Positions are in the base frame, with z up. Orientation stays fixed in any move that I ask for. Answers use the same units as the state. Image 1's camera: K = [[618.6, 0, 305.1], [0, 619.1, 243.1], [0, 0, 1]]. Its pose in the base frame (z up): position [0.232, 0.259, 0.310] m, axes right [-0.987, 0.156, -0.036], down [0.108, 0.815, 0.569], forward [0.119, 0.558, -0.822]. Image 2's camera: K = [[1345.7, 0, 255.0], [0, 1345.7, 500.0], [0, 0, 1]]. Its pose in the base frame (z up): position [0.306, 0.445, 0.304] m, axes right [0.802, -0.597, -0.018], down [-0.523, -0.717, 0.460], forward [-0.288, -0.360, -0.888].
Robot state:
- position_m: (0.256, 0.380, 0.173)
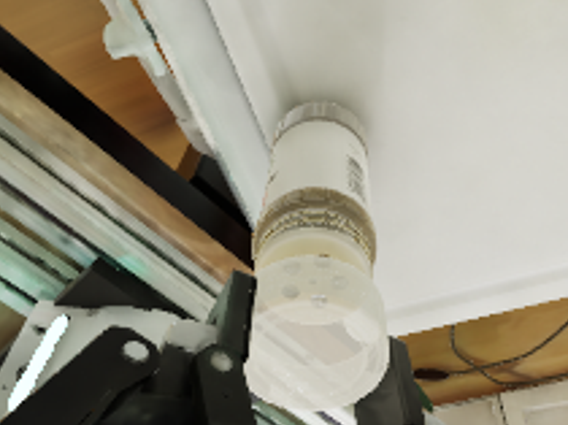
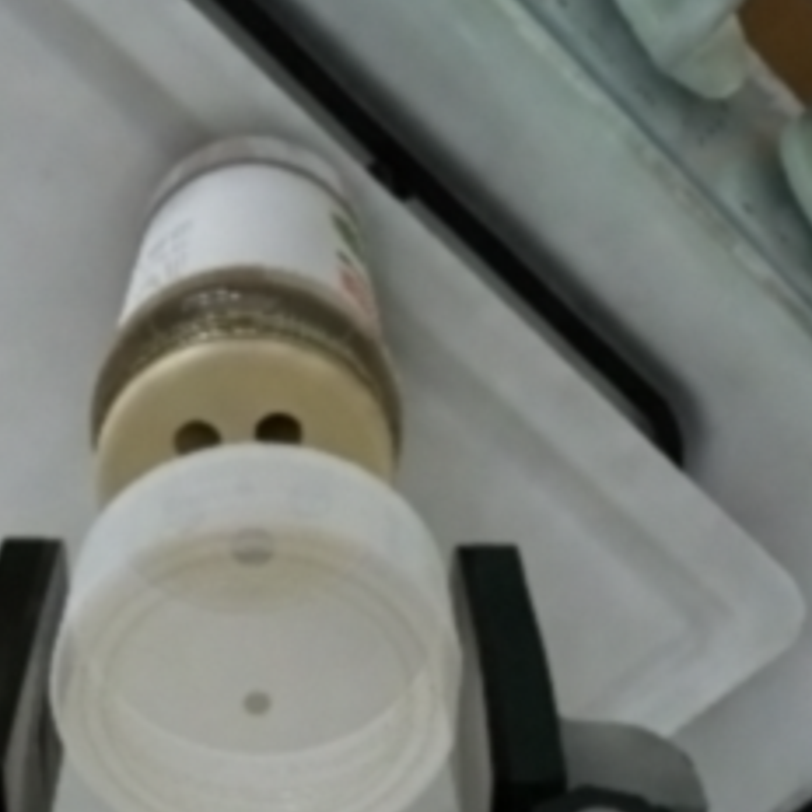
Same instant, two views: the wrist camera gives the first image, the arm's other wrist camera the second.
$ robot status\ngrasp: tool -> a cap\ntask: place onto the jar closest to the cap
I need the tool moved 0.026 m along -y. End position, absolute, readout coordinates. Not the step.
(0.256, 0.354, 0.173)
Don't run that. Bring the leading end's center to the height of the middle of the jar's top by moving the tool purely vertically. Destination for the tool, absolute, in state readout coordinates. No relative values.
(0.256, 0.380, 0.150)
